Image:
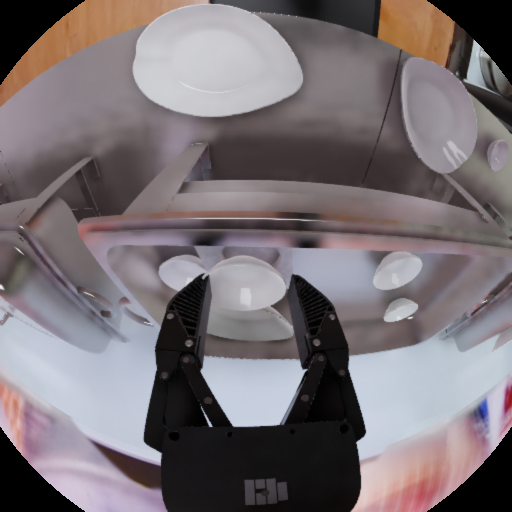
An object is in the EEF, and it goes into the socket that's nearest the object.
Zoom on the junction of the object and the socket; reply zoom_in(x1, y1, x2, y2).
zoom_in(180, 180, 320, 320)
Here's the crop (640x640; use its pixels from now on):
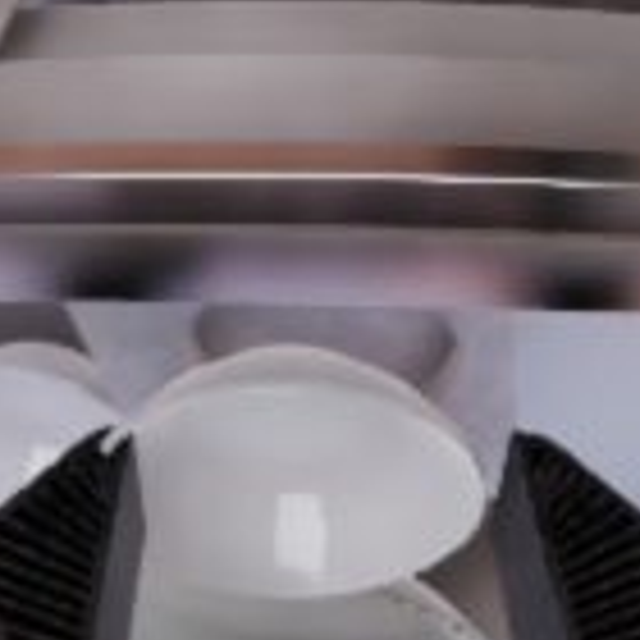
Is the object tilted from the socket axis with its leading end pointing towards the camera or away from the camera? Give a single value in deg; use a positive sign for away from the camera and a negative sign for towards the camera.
0
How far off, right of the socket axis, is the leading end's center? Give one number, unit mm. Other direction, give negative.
-5.7
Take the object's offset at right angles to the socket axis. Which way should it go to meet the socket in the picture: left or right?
Right
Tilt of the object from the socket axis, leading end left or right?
Left
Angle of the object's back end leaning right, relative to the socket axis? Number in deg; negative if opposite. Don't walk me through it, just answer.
3
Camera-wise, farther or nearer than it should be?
Nearer
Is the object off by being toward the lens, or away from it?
Toward the lens, 5.5 mm.
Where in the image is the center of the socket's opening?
(321, 367)
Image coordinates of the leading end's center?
(289, 404)
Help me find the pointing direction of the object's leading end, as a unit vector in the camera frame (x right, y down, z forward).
[-0.03, -0.76, 0.65]
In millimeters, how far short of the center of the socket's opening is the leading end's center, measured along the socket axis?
14.3 mm
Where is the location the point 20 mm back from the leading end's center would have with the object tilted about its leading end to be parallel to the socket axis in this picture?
(282, 493)
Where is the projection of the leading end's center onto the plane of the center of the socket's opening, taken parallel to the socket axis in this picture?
(294, 347)
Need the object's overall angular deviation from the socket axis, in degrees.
3 degrees
